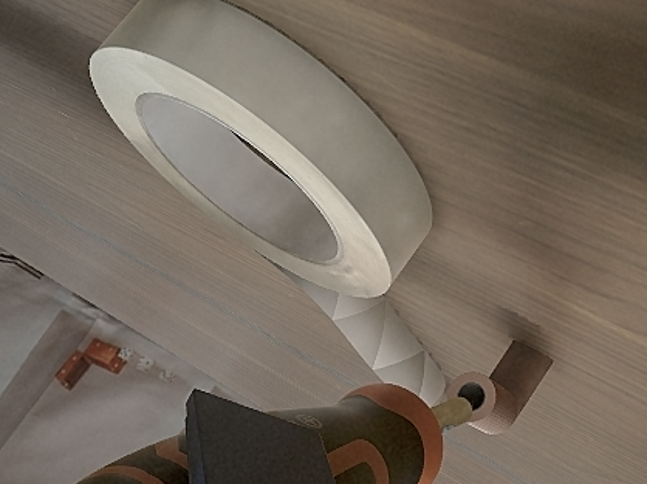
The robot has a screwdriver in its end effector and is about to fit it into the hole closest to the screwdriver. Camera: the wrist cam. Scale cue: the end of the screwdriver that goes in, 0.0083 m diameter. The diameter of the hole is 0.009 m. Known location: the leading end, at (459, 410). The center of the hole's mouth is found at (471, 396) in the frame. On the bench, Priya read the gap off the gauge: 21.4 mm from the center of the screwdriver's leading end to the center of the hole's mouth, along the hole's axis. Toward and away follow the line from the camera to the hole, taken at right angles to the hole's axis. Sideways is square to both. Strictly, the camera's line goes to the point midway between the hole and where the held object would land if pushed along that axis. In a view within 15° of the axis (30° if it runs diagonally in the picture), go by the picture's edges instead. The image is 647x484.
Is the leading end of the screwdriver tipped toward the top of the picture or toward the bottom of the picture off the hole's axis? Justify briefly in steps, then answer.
Leading end at (459, 410)
50 mm back along its center line: (388, 442)
If it were straight, that would be at (407, 382)
The difference has a component of 61.7 px toward the bottom of the picture
At about 3.77 px/mm, that's 61.7 / 3.77 = 16.4 mm
Its rear end leans asin(16.4 / 50) = 19° that way, so its leading end points toward the top of the picture
So: up

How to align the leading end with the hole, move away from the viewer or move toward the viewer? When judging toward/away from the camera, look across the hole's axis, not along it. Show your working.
Leading end at (459, 410), hole at (471, 396)
Gap along the axis ≈ 21.4 mm
Pushed straight in, it lands at (477, 419)
Its miss has a component of 17.1 px toward the viewer
Scale that way ≈ 2.91 px/mm
Offset = 17.1 / 2.91 = 5.9 mm
So: away

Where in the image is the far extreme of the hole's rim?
(459, 390)

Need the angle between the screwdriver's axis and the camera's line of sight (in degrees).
25°

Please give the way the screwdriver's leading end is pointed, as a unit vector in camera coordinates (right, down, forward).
[0.44, -0.12, 0.89]
